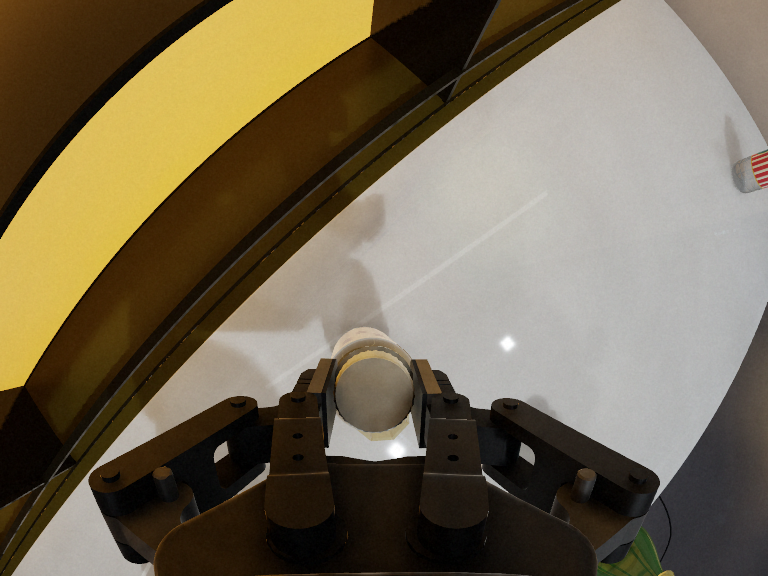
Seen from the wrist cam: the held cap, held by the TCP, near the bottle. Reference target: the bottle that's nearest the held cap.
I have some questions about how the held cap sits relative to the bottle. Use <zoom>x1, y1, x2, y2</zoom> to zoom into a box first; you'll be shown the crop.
<zoom>280, 290, 470, 480</zoom>
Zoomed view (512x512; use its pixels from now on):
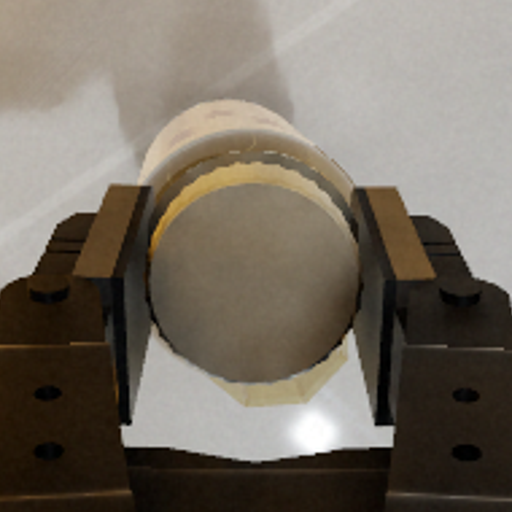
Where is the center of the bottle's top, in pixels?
[272, 336]
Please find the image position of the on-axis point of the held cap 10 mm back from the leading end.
[253, 274]
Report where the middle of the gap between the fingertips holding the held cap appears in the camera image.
[252, 259]
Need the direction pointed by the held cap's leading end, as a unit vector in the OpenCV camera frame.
[-0.03, 0.04, 1.00]
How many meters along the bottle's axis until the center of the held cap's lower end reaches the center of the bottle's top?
0.0093 m
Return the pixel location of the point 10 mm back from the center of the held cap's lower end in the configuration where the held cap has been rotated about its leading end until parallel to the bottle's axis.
[257, 273]
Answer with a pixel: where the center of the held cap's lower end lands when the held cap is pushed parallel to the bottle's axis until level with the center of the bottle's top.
[248, 245]
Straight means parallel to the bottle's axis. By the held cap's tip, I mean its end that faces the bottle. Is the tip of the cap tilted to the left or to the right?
The tip is tilted to the right.
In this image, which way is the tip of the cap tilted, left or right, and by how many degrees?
Right, 3 degrees
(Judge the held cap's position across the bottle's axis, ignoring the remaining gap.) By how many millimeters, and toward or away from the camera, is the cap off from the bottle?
15.7 mm toward the camera.
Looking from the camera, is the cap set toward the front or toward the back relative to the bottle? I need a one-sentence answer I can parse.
It is set toward the front.
